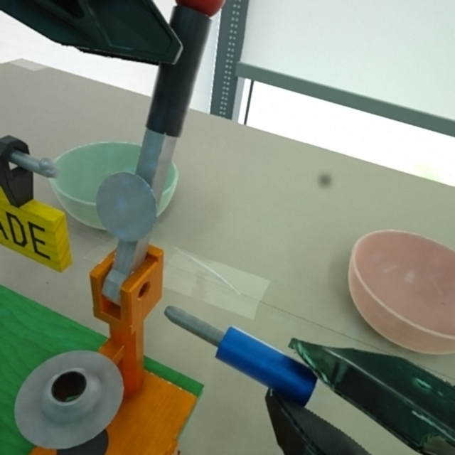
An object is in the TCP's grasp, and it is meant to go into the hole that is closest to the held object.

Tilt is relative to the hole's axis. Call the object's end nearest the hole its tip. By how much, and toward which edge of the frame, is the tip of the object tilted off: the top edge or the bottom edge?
3° toward the top edge
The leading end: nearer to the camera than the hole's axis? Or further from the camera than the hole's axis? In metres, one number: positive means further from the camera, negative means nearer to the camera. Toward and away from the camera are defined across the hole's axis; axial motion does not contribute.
-0.0008
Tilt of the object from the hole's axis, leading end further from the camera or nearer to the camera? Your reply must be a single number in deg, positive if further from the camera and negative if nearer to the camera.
0
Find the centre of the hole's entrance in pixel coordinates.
(144, 290)
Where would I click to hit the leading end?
(166, 309)
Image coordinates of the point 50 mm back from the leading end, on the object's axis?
(289, 376)
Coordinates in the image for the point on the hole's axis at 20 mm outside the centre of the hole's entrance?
(189, 311)
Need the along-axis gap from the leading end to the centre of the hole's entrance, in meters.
0.0116 m
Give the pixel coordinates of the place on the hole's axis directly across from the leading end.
(170, 302)
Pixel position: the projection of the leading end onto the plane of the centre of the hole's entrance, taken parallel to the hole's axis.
(139, 297)
